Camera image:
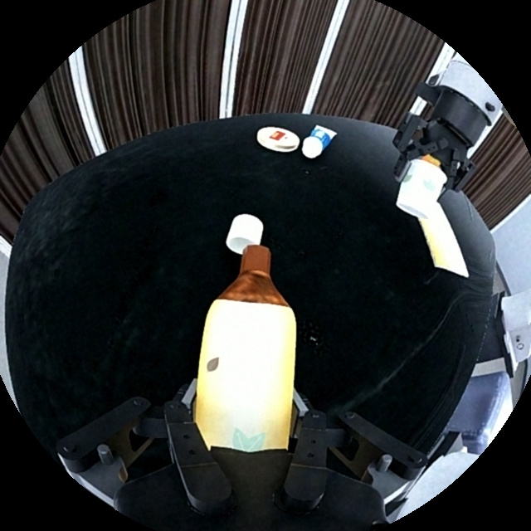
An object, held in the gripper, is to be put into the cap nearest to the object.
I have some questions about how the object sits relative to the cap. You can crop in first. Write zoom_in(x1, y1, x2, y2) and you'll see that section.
zoom_in(210, 230, 340, 360)
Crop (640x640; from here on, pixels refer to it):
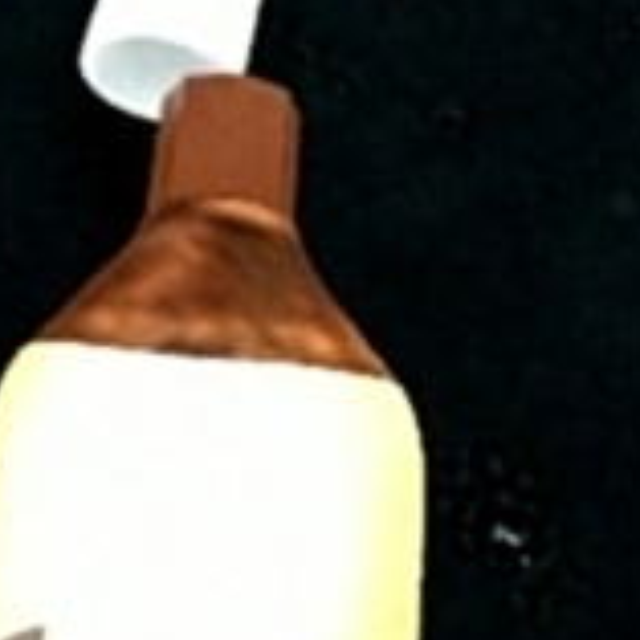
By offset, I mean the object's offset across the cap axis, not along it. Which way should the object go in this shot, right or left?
It should go left.
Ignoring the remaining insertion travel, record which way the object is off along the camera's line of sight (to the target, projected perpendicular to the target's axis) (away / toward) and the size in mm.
Toward, 7.6 mm
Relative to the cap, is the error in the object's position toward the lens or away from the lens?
Toward the lens
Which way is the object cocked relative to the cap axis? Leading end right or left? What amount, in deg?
left, 6 deg
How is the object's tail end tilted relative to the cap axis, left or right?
right
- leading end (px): [231, 107]
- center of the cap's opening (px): [158, 78]
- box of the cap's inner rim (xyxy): [91, 36, 225, 117]
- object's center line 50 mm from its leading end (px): [202, 399]
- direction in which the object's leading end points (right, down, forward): [0.07, -0.90, 0.43]
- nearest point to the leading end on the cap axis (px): [149, 111]
